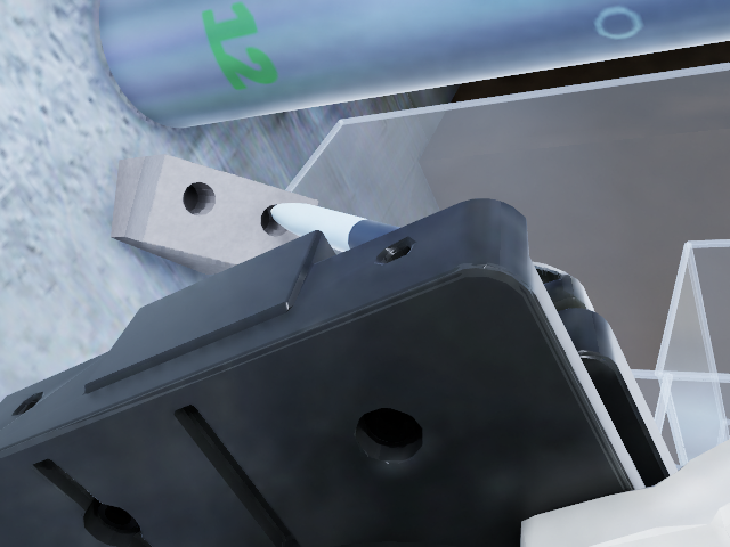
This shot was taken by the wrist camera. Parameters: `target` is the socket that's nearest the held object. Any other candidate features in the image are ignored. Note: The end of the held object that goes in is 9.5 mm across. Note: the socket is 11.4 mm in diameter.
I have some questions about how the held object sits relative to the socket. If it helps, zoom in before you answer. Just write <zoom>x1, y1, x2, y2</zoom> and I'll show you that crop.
<zoom>210, 150, 330, 270</zoom>
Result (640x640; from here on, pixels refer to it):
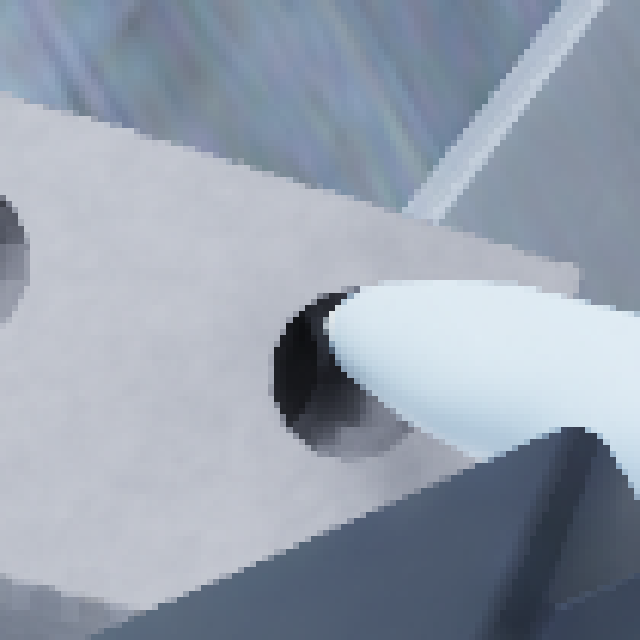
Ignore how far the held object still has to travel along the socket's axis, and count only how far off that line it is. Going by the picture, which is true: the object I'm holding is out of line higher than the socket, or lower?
higher
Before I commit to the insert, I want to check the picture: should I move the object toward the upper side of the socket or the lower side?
Move it toward the lower side in the picture.
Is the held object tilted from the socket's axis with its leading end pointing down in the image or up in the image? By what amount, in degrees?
Up, 4°
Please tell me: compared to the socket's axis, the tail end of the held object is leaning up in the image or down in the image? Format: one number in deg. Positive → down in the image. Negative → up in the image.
4
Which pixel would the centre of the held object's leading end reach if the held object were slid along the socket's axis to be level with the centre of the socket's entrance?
[304, 321]
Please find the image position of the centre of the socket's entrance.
[352, 375]
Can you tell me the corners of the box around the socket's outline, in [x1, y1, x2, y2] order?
[272, 289, 430, 461]
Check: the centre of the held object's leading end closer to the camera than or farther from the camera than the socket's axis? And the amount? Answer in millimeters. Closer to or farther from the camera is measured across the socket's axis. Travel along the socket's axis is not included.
Closer, 3.7 mm
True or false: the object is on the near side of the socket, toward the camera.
True
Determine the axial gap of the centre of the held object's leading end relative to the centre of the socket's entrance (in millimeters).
7.4 mm
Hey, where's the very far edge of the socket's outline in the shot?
[432, 383]
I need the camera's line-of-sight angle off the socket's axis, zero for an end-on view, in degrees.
21°
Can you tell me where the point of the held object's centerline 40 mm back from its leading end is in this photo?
[581, 395]
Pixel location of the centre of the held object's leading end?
[344, 325]
